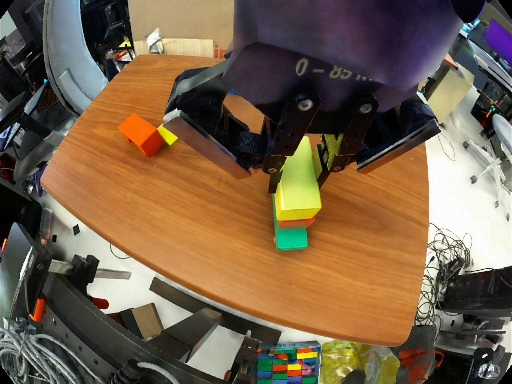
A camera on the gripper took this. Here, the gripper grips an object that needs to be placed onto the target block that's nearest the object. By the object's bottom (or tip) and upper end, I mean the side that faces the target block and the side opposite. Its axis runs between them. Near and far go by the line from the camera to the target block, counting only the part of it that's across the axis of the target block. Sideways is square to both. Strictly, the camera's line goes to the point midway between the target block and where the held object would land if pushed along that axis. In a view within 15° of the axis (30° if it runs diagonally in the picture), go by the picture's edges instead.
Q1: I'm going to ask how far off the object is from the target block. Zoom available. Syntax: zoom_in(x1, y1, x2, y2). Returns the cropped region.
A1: zoom_in(250, 100, 380, 230)
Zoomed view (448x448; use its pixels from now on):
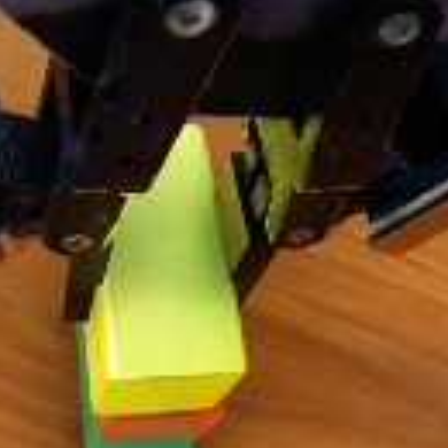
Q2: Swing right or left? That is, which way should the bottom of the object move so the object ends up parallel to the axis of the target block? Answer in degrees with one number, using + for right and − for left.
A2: 0.5
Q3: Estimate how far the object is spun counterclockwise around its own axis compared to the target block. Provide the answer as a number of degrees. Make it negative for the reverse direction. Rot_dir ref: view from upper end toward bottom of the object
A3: 0.4
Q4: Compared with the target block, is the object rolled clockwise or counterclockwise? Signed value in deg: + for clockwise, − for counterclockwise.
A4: -0.4
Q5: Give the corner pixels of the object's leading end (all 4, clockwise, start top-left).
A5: (71, 191), (180, 188), (214, 409), (91, 417)
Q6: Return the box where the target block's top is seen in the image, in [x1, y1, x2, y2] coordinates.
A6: [89, 194, 229, 419]
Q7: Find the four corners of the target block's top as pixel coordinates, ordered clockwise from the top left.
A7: (89, 196), (195, 194), (229, 411), (109, 419)
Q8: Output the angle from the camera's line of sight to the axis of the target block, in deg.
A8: 26.6 deg
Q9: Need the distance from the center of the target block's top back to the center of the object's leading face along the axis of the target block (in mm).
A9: 1.6 mm
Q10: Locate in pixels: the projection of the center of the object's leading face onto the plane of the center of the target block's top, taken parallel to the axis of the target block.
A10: (139, 297)
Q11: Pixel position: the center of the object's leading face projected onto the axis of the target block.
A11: (158, 295)
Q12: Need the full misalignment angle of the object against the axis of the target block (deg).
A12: 0.8 deg
